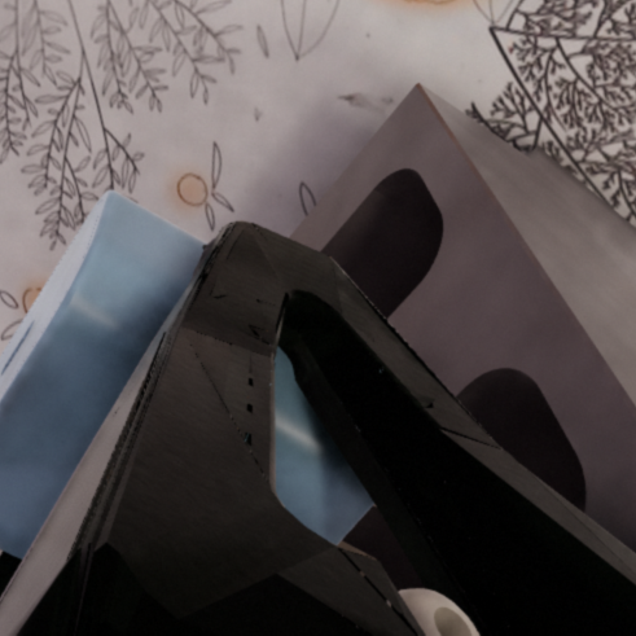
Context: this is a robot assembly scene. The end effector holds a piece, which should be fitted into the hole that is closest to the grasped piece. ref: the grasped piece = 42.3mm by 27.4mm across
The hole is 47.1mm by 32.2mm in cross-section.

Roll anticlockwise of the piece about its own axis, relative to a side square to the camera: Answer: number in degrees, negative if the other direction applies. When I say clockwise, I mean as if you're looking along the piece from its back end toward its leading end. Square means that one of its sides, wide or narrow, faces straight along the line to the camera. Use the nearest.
-35
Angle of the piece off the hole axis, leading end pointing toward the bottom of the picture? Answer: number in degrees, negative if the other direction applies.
3
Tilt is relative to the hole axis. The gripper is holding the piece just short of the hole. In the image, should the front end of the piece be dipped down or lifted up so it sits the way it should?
up
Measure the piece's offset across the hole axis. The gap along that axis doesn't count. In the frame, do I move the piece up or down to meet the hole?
up
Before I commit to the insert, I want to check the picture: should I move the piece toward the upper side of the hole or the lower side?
Move it toward the upper side in the picture.
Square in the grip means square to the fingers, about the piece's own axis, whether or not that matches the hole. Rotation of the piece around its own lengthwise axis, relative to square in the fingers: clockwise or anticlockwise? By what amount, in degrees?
anticlockwise, 5°
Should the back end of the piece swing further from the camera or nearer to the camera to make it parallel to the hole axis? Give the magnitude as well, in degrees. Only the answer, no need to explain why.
nearer, 9°
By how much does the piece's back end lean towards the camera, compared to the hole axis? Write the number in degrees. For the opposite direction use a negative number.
-9
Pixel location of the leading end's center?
[407, 550]
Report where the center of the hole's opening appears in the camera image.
[433, 535]
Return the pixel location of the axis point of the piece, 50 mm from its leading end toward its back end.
[71, 376]
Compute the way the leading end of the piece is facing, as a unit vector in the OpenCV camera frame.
[0.85, 0.49, 0.21]
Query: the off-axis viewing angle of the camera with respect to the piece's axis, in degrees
61°
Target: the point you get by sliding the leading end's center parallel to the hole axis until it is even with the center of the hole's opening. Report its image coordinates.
[424, 557]
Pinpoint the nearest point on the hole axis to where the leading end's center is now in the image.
[416, 528]
